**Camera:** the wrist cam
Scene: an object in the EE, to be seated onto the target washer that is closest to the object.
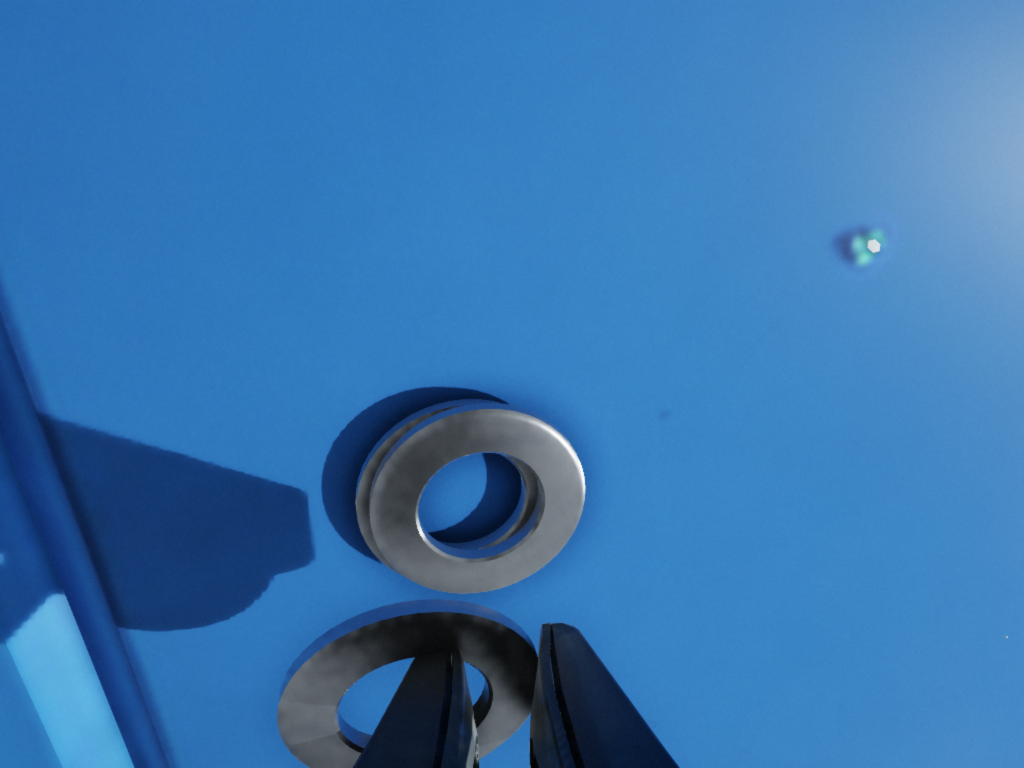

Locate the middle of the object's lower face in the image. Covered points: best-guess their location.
(412, 688)

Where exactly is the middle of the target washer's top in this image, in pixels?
(481, 508)

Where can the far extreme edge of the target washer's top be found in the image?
(497, 593)

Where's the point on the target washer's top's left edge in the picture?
(371, 535)

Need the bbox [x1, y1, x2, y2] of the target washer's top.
[370, 411, 586, 596]

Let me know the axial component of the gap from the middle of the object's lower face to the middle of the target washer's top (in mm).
21

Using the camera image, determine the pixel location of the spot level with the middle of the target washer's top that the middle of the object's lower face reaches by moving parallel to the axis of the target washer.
(395, 574)

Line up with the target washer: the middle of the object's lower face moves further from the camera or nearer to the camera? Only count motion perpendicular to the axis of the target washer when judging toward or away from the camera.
Nearer

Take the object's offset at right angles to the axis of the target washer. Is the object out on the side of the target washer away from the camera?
Yes

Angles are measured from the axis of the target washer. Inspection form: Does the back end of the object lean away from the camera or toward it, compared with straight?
The back end leans 7° away from the camera.

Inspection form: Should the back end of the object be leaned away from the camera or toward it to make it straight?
The back end should be leaned 7° toward the camera.

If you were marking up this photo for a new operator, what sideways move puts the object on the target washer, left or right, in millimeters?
Right, 13 mm
